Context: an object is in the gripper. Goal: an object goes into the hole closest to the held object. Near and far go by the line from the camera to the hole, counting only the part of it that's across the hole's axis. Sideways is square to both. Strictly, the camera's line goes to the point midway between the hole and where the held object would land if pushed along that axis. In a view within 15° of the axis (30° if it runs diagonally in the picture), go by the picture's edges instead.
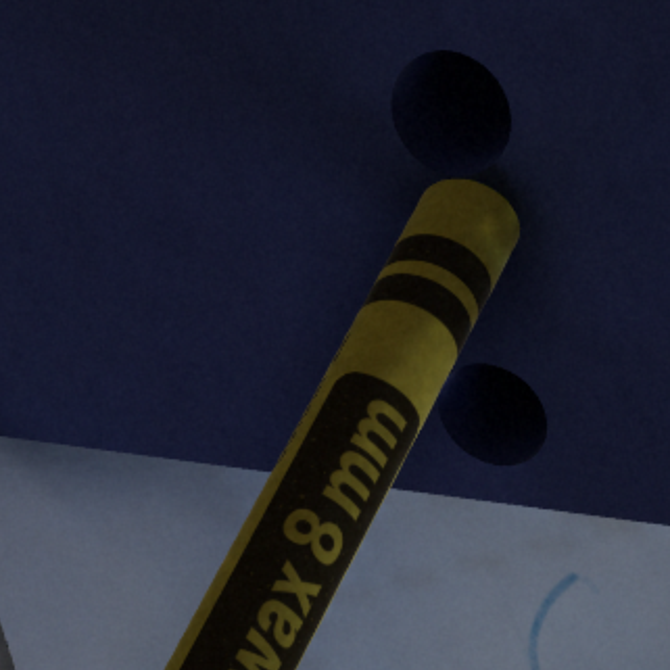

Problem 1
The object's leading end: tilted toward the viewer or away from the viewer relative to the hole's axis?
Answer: toward

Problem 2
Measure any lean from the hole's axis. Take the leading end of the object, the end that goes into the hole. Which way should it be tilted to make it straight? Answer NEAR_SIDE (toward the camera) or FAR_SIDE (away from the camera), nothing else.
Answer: FAR_SIDE

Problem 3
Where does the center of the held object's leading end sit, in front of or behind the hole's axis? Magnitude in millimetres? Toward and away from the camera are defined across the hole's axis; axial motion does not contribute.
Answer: behind, 3.6 mm

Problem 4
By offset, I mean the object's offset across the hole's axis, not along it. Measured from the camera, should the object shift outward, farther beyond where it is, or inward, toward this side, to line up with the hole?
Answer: Inward

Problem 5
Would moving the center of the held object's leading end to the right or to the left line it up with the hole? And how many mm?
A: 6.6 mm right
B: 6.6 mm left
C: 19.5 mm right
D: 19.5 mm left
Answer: B

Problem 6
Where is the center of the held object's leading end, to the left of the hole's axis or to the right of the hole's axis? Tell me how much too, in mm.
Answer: right, 6.6 mm

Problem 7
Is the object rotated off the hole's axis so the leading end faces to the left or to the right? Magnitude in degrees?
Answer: left, 13°

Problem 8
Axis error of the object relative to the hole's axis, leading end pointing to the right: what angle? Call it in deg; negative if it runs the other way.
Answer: -13

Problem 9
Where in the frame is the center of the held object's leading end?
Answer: (471, 215)

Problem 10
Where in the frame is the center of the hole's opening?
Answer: (450, 114)

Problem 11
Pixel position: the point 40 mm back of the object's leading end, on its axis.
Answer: (252, 628)

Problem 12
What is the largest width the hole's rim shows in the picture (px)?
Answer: 132 px

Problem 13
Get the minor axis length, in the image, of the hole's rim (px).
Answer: 113 px

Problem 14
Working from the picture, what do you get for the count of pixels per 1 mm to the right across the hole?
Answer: 13.3

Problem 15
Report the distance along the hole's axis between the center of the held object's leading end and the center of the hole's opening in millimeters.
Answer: 1.6 mm

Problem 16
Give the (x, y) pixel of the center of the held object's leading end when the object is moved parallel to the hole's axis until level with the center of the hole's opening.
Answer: (480, 205)

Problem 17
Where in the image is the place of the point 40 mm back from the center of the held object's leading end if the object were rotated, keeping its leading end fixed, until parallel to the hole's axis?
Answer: (192, 504)
